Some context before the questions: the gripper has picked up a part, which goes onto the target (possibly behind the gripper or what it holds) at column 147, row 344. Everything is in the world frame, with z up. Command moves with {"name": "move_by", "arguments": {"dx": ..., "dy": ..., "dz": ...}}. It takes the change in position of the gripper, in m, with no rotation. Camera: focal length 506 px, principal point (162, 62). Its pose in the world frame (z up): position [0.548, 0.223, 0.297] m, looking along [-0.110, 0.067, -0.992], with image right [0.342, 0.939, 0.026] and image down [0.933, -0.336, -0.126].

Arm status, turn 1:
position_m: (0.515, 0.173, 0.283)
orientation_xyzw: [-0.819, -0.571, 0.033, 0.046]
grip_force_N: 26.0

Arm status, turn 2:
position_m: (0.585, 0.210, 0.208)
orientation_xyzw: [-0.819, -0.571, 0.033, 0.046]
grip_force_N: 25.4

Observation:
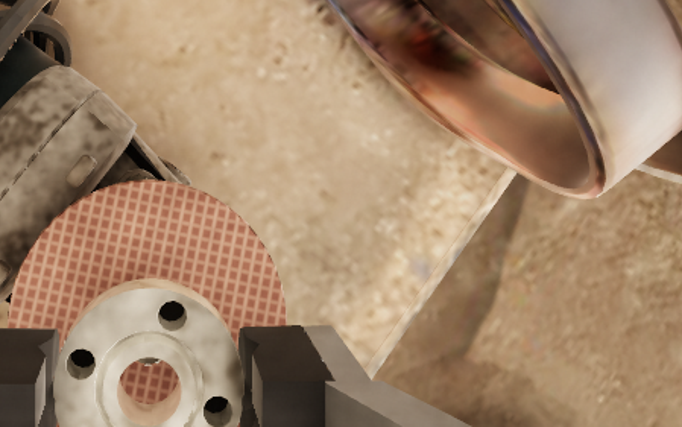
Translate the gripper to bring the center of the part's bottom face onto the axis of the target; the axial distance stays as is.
{"name": "move_by", "arguments": {"dx": 0.004, "dy": -0.002, "dz": 0.000}}
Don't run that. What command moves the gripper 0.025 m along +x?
{"name": "move_by", "arguments": {"dx": 0.025, "dy": 0.000, "dz": 0.000}}
